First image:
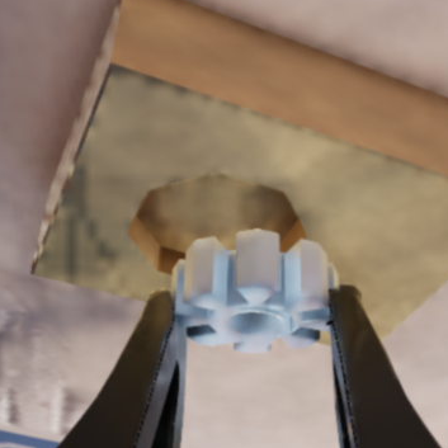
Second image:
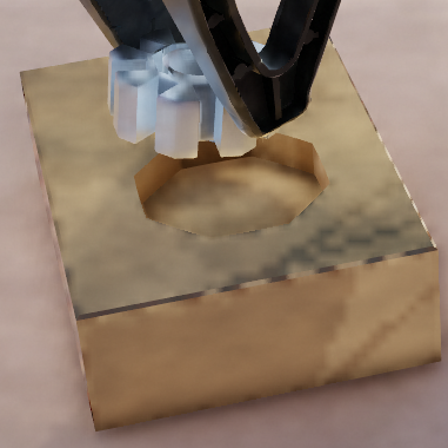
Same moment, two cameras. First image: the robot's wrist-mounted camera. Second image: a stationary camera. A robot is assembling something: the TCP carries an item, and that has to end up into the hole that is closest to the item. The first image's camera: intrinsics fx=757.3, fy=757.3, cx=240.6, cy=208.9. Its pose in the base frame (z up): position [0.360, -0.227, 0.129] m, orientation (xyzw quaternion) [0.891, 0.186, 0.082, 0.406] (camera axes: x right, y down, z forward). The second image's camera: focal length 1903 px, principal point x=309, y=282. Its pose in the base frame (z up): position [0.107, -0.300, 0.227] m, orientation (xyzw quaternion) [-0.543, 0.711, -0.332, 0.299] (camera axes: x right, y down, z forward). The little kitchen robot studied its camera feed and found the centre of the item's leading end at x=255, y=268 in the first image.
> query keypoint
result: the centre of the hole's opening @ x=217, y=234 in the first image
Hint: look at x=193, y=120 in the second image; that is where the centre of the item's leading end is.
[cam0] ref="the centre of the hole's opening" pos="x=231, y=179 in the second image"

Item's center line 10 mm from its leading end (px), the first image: x=254, y=314
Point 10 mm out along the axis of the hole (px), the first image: x=215, y=272
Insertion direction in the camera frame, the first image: [0.00, -0.75, 0.66]
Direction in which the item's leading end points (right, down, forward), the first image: [0.02, -0.85, 0.52]
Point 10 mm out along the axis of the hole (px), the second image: x=226, y=134
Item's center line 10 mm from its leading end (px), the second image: x=195, y=71
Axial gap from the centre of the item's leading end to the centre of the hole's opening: 10 mm
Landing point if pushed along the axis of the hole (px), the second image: x=198, y=166
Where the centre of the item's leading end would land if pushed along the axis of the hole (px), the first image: x=254, y=228

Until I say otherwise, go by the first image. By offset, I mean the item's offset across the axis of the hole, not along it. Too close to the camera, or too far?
Too close.

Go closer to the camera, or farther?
Farther.

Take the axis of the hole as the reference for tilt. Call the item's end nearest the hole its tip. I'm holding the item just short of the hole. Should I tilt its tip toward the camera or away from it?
Away from the camera.

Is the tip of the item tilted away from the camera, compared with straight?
No

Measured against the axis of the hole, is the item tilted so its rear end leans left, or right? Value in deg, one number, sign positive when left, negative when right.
+0.9

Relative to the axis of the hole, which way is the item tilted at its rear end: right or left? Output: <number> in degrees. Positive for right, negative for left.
-0.9

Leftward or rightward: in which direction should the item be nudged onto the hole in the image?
Leftward

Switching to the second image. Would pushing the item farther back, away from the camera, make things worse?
Yes

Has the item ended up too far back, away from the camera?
Yes

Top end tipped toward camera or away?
away

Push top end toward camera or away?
toward
